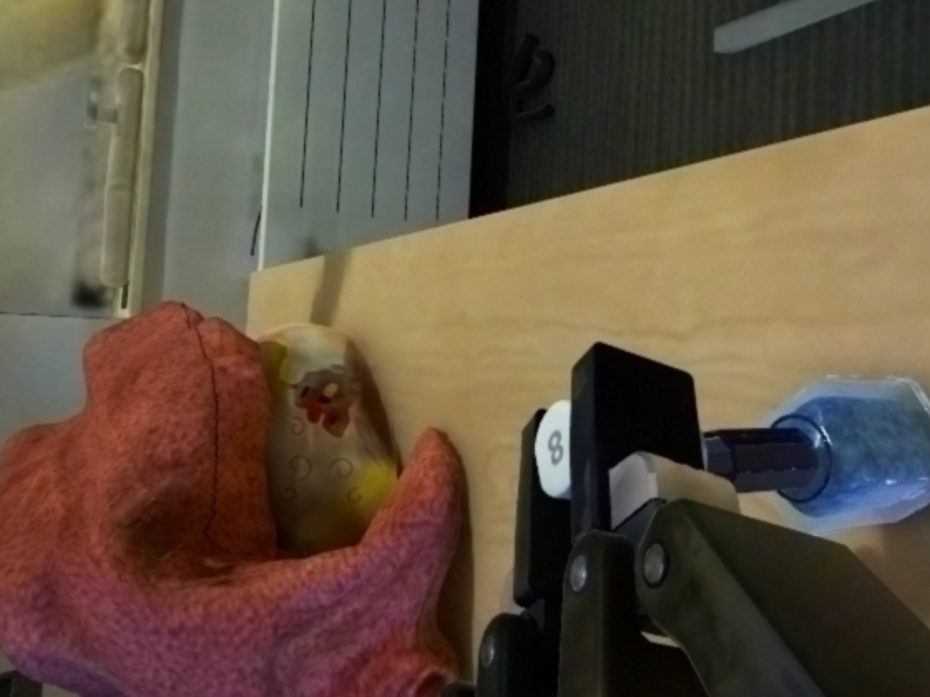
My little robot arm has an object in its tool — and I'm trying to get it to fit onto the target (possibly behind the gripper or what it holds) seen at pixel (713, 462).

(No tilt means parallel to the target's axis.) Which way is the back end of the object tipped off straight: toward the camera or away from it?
The back end is tipped away from the camera.

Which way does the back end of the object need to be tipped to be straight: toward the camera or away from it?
The back end needs to be tipped toward the camera.

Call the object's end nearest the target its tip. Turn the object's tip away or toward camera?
away

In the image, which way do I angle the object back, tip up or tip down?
Tip up

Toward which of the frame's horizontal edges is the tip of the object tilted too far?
Toward the bottom edge

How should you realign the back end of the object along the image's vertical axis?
Tilt it down

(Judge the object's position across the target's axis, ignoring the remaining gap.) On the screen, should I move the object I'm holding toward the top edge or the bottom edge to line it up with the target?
bottom

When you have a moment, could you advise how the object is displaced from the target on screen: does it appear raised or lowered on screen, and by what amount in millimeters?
Raised, 1 mm

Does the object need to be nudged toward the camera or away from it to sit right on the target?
Toward it

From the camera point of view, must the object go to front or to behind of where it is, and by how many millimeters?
To front, 2 mm

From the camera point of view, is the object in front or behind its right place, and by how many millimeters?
Behind, 2 mm
